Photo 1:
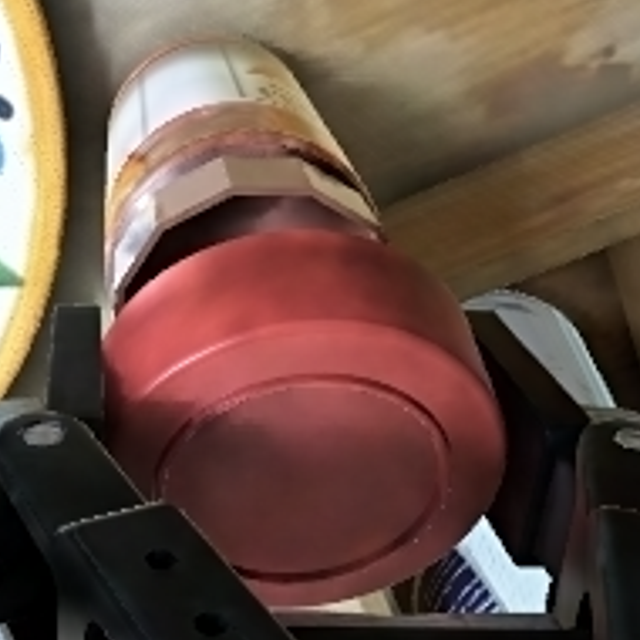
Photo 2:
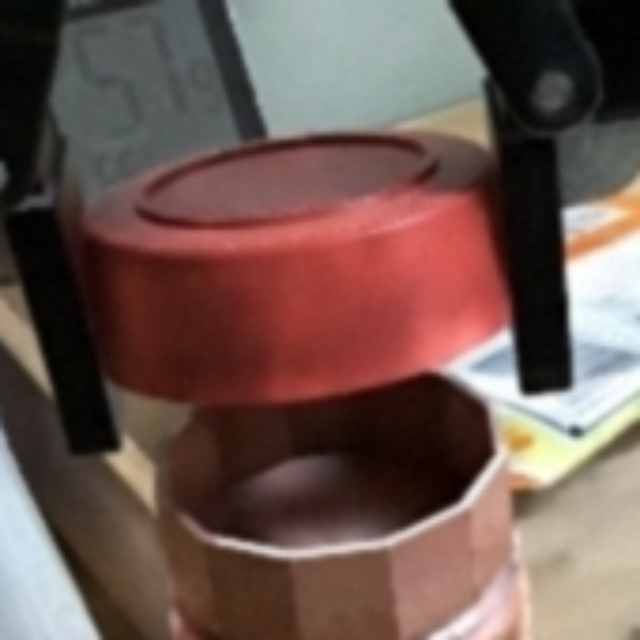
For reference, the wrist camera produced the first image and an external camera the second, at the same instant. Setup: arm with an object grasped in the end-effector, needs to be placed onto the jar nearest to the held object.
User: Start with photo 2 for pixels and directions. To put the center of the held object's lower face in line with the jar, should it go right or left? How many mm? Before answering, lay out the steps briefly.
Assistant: Leading end at [308, 328], jar at [328, 449]
Gap along the axis ≈ 18.8 mm
Pushed straight on, it lands at [326, 447]
Its miss has a component of 1.5 px left
Scale that way ≈ 7.22 px/mm
Offset = 1.5 / 7.22 = 0.2 mm
So: Right, 0.2 mm
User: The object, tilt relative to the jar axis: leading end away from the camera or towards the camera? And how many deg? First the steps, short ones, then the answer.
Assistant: Leading end at [308, 328]
20 mm back along its center line: [285, 180]
If it were straight, that would be at [287, 192]
The difference has a component of 15.3 px away from the camera
At about 3.57 px/mm, that's 15.3 / 3.57 = 4.3 mm
Its tail end leans asin(4.3 / 20) = 12° that way, so its leading end points towards the camera
So: Towards, 12°
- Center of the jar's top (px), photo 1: [261, 326]
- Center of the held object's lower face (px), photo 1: [280, 386]
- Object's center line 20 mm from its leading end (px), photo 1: [302, 487]
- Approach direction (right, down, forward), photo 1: [0.01, -0.40, 0.92]
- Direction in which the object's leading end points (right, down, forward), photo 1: [0.00, -0.59, 0.81]
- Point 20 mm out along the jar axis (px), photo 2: [309, 323]
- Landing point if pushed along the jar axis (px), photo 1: [262, 330]
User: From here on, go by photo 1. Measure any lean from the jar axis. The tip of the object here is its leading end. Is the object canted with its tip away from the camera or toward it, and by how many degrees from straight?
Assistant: Tip toward the camera, 12°
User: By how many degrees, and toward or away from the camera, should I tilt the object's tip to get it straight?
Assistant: 12 degrees, away from the camera.
